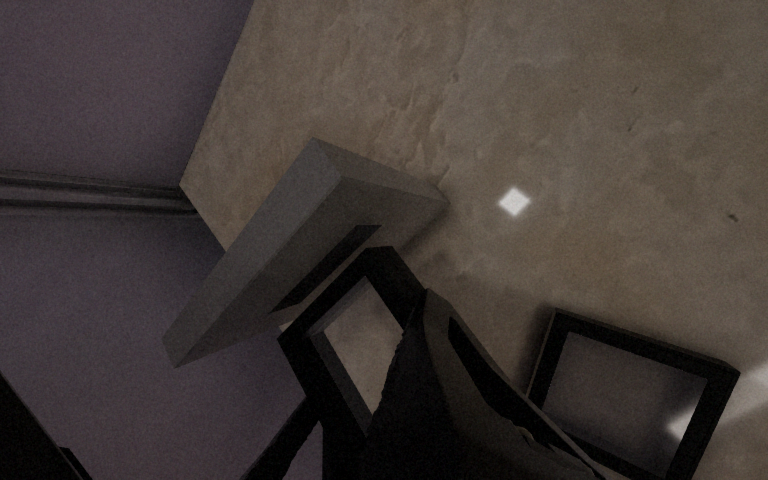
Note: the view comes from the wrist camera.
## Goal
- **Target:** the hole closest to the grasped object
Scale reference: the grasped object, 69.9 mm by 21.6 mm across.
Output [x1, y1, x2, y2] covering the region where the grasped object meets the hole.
[210, 160, 500, 450]
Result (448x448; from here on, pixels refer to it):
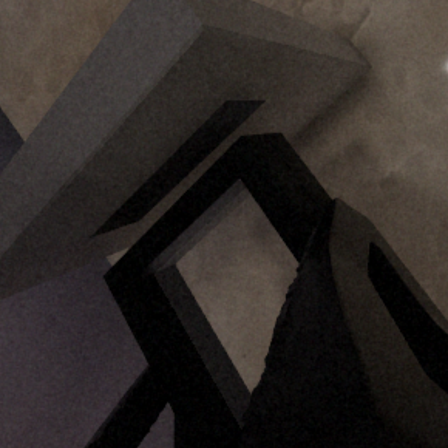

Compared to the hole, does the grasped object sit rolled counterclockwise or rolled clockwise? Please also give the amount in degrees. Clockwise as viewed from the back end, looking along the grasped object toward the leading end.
0°

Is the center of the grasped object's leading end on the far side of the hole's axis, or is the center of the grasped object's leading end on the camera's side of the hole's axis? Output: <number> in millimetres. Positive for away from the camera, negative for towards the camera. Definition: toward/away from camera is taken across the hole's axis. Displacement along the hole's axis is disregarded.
-2.7

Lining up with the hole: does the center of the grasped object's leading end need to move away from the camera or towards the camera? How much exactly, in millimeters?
Away, 2.7 mm

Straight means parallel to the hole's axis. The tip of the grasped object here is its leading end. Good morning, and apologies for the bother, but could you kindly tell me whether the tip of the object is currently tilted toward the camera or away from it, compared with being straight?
Away

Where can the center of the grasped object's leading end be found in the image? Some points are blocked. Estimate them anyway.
x=188, y=205

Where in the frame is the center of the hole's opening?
x=175, y=171

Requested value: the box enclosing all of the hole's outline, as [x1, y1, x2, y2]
[88, 100, 266, 238]

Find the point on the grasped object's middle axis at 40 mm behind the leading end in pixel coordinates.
x=263, y=324

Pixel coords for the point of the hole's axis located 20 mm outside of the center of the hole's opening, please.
x=208, y=224

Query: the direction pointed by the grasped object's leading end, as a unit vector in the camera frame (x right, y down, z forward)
[-0.57, -0.76, 0.31]

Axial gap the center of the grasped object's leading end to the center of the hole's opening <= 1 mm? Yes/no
No

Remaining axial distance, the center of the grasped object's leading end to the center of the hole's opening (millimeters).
12.3 mm

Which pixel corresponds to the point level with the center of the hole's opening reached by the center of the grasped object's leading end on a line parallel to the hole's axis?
x=167, y=173

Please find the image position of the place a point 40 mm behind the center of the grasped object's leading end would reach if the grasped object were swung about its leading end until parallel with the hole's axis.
x=262, y=324

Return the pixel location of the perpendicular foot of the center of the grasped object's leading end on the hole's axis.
x=195, y=203
